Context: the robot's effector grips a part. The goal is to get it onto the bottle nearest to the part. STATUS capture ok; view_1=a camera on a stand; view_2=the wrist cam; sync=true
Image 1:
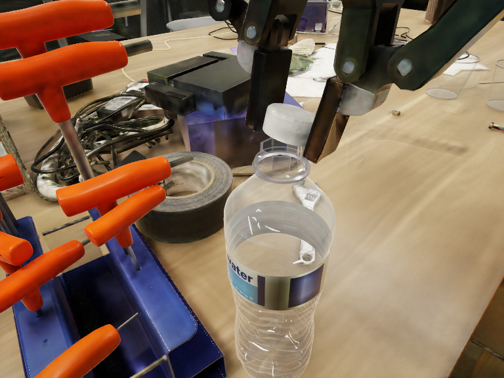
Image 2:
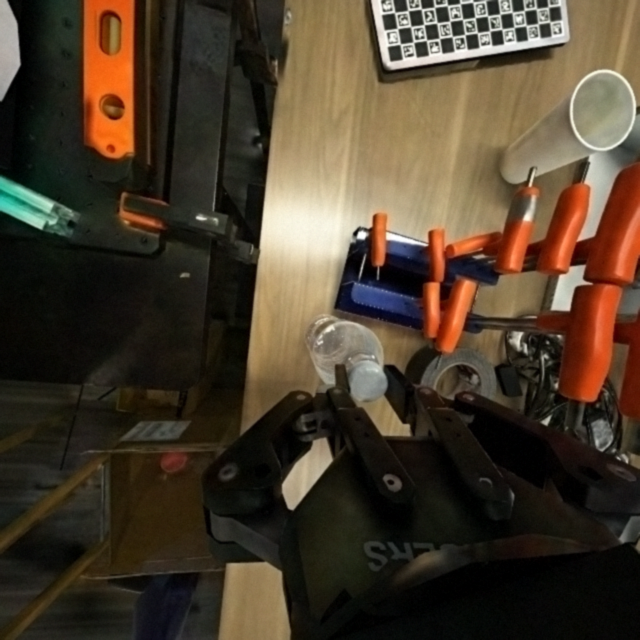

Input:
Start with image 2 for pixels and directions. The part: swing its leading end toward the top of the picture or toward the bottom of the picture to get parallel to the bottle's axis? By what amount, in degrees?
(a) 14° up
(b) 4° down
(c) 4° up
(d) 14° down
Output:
d
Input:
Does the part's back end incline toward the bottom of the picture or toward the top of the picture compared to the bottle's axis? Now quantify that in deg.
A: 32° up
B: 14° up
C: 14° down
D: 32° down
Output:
C
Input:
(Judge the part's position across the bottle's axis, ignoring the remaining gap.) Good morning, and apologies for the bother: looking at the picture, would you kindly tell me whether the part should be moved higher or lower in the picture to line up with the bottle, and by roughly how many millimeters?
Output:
Higher, by 2.6 mm
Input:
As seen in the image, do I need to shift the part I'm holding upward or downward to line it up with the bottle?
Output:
upward
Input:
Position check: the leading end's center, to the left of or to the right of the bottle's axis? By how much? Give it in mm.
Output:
left, 2.3 mm
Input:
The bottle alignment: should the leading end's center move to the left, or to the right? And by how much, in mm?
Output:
right, 2.3 mm
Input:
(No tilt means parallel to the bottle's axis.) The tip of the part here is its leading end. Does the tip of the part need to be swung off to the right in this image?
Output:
No.
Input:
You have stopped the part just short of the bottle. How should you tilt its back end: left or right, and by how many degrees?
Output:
Right, 6°
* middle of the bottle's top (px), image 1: [281, 146]
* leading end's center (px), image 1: [288, 134]
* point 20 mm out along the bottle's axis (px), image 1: [283, 108]
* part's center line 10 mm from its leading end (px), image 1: [295, 114]
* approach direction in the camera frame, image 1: [0.00, 0.80, 0.60]
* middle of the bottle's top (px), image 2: [365, 370]
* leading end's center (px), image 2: [364, 377]
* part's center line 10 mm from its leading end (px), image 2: [367, 386]
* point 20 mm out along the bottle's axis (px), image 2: [375, 380]
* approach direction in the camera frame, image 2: [-0.13, -0.09, 0.99]
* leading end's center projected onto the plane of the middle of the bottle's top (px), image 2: [362, 374]
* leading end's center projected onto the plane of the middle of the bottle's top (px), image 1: [288, 146]
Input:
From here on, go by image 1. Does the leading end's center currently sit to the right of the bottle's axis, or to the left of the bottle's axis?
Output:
right
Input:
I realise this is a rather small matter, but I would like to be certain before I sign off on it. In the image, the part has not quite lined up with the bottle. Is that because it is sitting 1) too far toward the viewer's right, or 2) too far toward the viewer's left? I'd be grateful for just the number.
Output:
1
